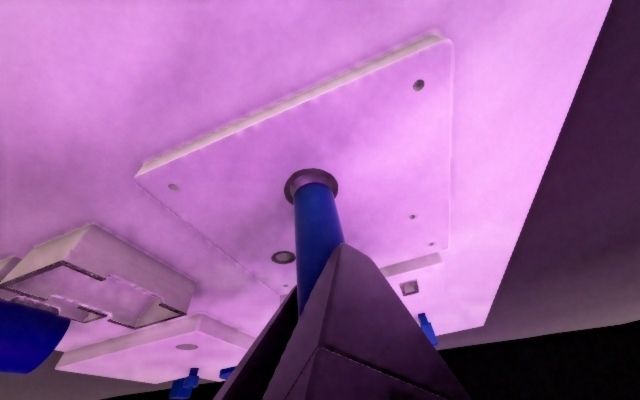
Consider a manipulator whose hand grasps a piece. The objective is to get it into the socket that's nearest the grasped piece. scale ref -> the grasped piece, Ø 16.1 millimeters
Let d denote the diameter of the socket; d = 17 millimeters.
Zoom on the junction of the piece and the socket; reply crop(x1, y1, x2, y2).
crop(260, 150, 410, 300)
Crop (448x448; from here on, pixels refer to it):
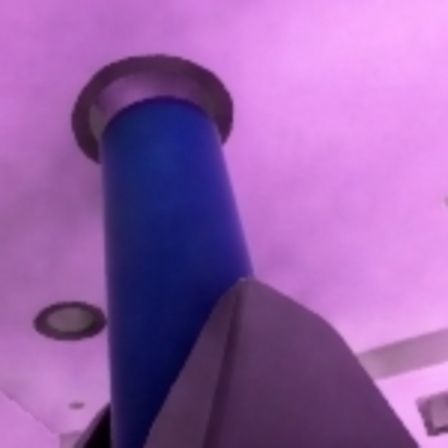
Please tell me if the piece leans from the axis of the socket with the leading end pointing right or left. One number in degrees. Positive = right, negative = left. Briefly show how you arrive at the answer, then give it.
Leading end at (159, 143)
30 mm back along its center line: (187, 327)
If it were straight, that would be at (181, 341)
The difference has a component of 7.4 px right
At about 9.87 px/mm, that's 7.4 / 9.87 = 0.7 mm
Its back end leans asin(0.7 / 30) = 1° that way, so its leading end points left
So: -1
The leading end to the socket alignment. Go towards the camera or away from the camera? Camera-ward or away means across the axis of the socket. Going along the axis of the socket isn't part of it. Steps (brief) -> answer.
Leading end at (159, 143), socket at (152, 121)
Gap along the axis ≈ 2.5 mm
Pushed straight in, it lands at (158, 131)
Its miss has a component of 10.3 px away from the camera
Scale that way ≈ 5.52 px/mm
Offset = 10.3 / 5.52 = 1.9 mm
So: Towards
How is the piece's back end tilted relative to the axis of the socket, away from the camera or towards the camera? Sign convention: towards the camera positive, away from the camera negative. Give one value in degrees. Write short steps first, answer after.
If it were straight, the piece would be seen about 43° from end-on
It's seen about 39° from end-on
Its back end leans 43 - 39 = 4° towards the camera, so its leading end points away from the camera
So: +4
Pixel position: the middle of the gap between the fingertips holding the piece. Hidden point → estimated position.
(211, 352)
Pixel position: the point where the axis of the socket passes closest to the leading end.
(153, 133)
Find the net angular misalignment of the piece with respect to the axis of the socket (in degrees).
5 degrees
